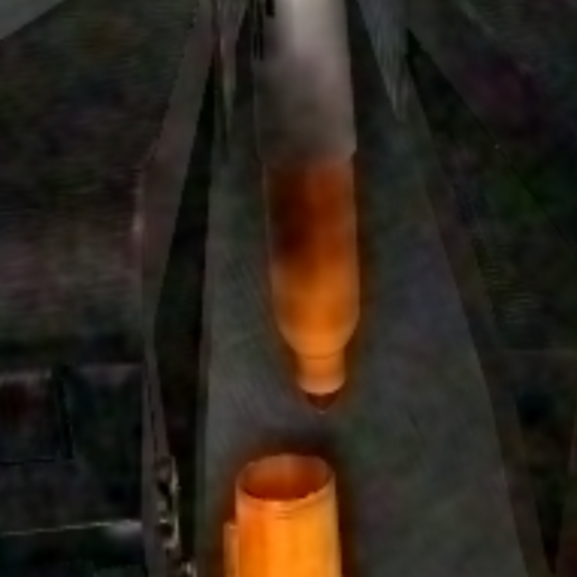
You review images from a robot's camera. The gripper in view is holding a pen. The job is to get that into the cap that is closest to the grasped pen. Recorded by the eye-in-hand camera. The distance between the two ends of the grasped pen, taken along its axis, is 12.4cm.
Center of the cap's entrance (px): (284, 476)
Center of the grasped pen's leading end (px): (323, 411)
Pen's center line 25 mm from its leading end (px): (312, 236)
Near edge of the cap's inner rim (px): (285, 498)
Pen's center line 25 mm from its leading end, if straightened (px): (311, 221)
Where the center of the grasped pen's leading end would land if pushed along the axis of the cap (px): (327, 478)
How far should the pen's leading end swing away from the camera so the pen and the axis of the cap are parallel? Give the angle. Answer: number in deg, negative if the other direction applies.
-11
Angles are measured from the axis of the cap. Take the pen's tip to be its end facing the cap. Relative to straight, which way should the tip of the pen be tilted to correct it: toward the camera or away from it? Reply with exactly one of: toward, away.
toward
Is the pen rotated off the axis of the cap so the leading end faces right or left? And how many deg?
0°
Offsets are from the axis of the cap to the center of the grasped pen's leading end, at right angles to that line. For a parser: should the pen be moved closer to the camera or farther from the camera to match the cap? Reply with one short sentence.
It should be moved farther from the camera.
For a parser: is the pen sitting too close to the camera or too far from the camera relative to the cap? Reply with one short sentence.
It is too close to the camera.
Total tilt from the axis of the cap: 11°
